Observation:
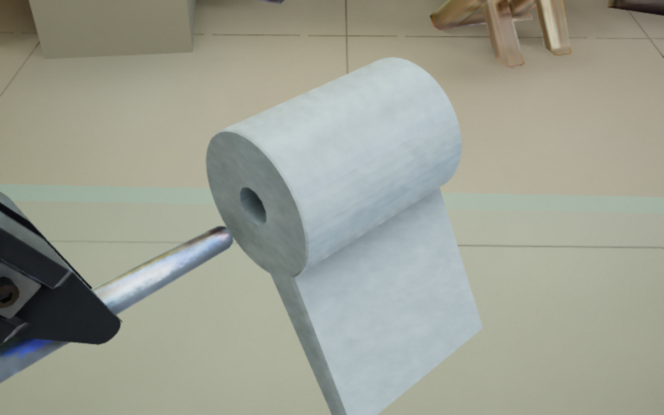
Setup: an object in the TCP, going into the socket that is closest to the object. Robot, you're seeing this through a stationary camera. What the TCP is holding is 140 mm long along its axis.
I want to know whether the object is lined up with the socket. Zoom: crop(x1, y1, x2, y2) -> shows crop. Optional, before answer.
crop(90, 180, 290, 380)
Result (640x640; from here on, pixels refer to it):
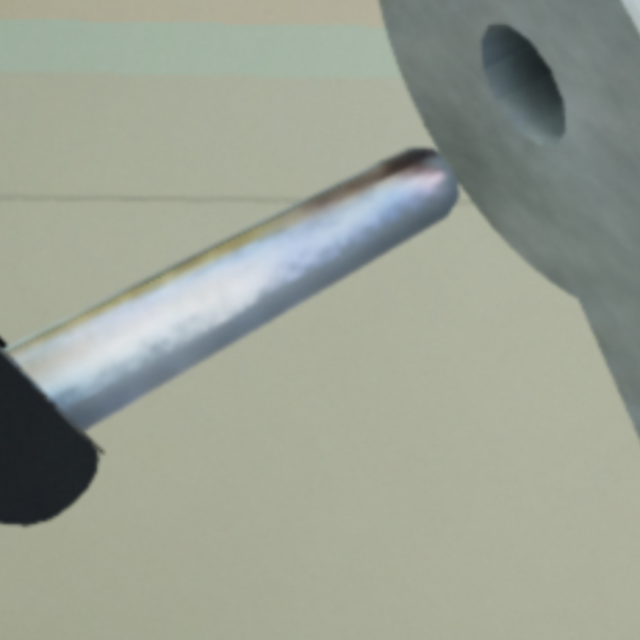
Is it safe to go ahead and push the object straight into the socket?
No. Move the object 0.35 cm toward the top of the picture and 1.03 cm toward the viewer. Then guide it straight in.
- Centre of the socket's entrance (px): [522, 85]
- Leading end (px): [445, 172]
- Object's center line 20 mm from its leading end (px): [250, 279]
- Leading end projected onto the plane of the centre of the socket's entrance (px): [495, 145]
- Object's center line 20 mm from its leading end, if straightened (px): [249, 278]
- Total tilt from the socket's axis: 0.2°
